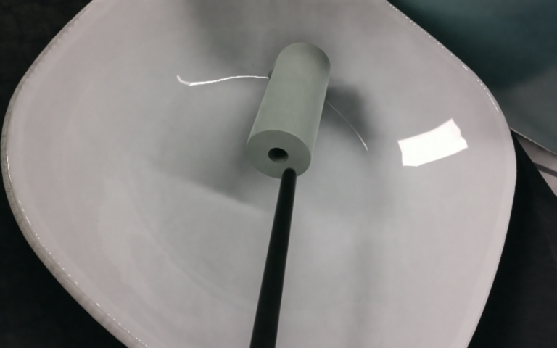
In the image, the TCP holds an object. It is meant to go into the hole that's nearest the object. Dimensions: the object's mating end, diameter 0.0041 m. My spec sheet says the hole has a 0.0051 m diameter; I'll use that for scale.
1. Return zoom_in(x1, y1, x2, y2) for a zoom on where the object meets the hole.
zoom_in(220, 110, 360, 250)
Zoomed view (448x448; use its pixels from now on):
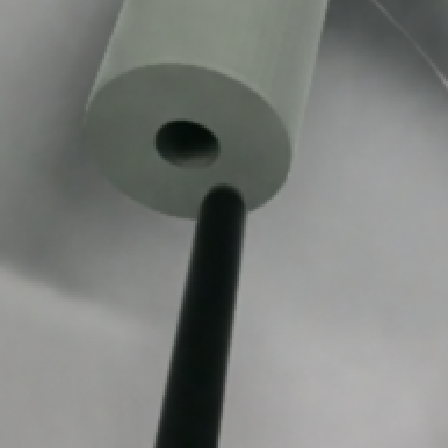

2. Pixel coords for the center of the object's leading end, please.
[225, 194]

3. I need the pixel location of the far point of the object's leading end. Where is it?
[221, 210]

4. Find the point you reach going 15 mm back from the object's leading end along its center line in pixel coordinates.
[202, 340]

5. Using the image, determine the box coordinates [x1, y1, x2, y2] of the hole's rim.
[154, 120, 220, 169]

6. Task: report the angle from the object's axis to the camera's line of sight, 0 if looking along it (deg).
44°

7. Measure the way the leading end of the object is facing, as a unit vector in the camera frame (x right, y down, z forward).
[0.13, -0.69, 0.71]

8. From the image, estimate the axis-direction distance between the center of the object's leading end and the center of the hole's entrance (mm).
2.8 mm

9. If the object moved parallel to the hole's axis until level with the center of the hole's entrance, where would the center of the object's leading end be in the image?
[232, 169]

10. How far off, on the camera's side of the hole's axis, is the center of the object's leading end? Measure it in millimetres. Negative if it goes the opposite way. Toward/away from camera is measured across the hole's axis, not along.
-1.3

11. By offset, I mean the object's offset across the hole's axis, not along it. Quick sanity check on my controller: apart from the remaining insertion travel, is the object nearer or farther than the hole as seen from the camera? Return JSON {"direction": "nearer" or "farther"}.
{"direction": "farther"}

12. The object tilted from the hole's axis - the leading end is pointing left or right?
Left

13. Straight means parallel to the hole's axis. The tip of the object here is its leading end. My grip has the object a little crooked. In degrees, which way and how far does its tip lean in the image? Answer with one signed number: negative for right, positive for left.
4°

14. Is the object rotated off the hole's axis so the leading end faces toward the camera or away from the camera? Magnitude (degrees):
Away, 2°
